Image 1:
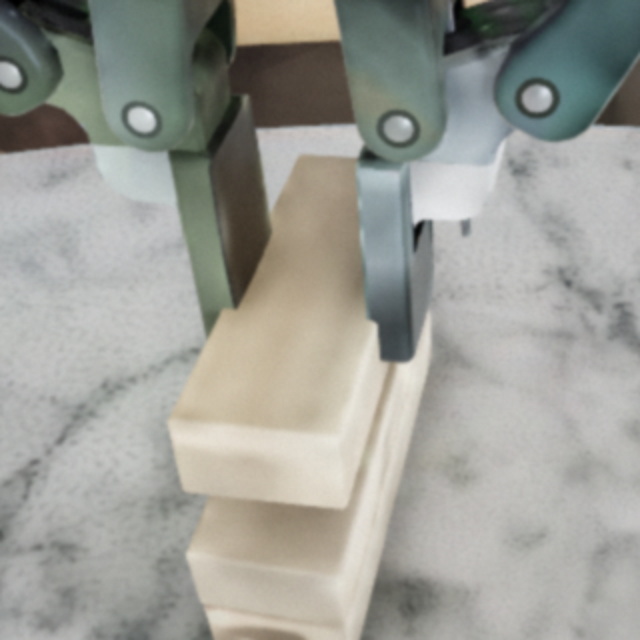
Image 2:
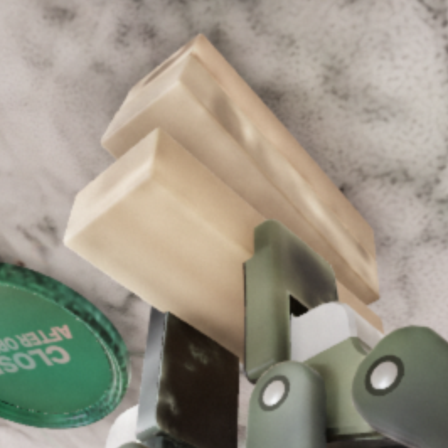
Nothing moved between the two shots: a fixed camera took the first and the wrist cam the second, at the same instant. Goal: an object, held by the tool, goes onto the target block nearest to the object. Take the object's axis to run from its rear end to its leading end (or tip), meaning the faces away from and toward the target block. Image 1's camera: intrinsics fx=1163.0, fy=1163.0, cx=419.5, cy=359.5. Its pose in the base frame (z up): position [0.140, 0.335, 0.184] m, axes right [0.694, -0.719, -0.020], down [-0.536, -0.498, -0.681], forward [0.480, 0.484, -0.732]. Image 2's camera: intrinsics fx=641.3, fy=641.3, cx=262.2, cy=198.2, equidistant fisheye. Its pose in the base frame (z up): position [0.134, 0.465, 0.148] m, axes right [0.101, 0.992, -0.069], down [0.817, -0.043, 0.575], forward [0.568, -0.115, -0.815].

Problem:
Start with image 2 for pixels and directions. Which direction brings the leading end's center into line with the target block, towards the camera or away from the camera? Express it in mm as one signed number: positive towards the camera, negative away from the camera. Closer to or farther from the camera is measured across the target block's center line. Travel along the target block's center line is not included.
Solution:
1.6
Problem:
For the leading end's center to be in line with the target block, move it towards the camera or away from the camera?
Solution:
towards
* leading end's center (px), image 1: (323, 342)
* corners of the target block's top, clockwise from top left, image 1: (304, 240), (430, 255), (340, 582), (181, 557)
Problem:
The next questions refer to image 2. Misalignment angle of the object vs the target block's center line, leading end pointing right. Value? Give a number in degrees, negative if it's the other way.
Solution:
-6
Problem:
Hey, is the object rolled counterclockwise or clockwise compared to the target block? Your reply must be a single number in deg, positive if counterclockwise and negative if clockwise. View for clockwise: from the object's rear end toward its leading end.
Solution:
1
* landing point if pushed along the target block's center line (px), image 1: (328, 385)
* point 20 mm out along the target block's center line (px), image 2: (240, 286)
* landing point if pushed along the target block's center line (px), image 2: (247, 232)
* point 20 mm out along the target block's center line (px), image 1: (309, 308)
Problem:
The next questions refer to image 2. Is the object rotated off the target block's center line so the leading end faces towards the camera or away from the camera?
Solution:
towards
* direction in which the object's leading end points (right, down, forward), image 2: [-0.04, -0.64, 0.77]
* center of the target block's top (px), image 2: (248, 227)
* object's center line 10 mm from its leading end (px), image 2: (243, 297)
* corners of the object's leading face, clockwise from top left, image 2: (74, 194), (158, 124), (382, 317), (303, 360)
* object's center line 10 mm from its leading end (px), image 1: (318, 295)
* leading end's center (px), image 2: (243, 263)
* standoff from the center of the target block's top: 11.0 mm
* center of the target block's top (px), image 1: (320, 388)
